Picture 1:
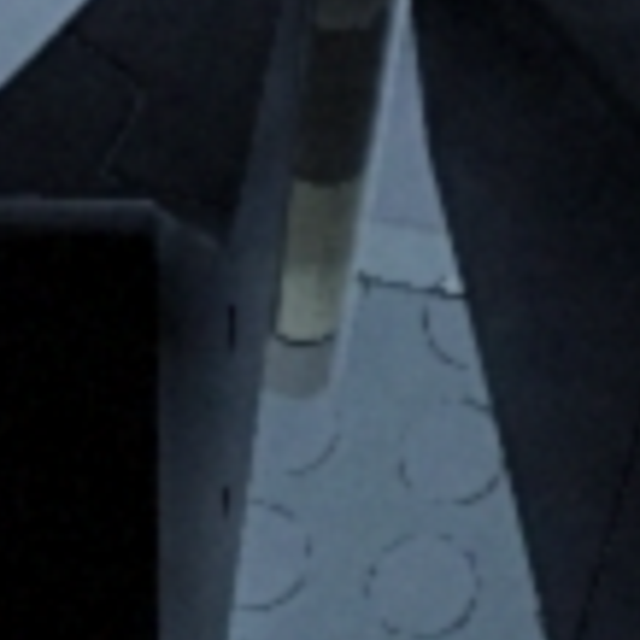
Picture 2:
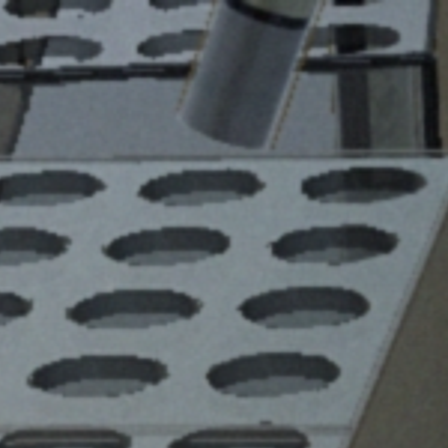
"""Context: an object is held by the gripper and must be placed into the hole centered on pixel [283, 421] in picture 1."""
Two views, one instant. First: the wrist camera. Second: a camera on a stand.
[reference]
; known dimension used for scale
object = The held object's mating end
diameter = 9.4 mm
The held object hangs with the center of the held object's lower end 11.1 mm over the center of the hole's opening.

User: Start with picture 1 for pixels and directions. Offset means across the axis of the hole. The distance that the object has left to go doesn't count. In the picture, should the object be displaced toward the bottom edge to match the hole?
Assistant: Yes

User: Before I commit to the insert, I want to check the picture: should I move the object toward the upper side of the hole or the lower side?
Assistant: Move it toward the lower side in the picture.

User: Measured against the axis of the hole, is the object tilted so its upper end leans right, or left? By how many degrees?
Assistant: 3 degrees right

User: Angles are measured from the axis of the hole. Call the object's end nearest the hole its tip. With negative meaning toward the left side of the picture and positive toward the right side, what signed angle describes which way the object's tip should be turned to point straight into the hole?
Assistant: +3°

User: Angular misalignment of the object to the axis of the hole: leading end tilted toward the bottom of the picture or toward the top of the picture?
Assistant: Down

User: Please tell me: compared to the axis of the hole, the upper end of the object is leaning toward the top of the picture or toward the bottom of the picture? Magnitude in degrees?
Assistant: 22 degrees up
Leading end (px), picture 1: [296, 362]
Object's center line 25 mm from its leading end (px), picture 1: [312, 241]
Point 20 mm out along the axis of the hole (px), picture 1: [285, 412]
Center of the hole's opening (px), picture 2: [168, 247]
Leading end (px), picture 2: [224, 130]
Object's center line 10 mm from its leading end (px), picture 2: [259, 30]
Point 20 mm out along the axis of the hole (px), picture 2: [155, 37]
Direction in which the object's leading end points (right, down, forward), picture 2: [-0.31, 0.89, 0.35]
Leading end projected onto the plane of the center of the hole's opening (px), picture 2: [231, 246]
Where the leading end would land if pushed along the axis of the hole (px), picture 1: [294, 370]
